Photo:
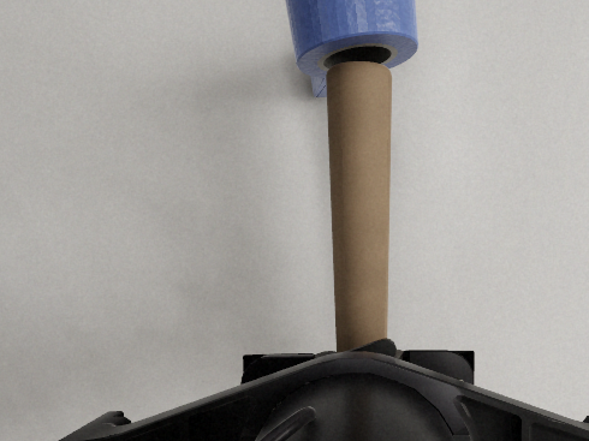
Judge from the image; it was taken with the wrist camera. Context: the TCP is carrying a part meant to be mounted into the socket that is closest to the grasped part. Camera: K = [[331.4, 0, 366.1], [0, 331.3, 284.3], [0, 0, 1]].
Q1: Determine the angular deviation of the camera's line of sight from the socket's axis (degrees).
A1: 74°
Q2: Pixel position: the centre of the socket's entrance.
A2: (357, 59)
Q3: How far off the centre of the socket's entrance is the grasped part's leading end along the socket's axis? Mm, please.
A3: 4.2 mm
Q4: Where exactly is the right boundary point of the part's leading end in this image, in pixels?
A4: (391, 69)
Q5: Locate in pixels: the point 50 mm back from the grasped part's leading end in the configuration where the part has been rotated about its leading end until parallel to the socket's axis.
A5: (375, 200)
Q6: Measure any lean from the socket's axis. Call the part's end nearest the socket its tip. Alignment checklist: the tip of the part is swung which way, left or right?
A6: right
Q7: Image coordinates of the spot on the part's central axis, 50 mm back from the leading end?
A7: (360, 201)
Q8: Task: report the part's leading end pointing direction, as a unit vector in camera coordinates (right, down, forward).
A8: [0.00, -0.95, -0.32]
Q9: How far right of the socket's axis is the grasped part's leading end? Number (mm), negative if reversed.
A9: 0.2
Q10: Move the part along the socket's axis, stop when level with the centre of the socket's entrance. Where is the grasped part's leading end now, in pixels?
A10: (357, 56)
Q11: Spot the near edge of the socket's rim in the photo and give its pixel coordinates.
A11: (355, 47)
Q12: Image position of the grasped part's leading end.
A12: (359, 69)
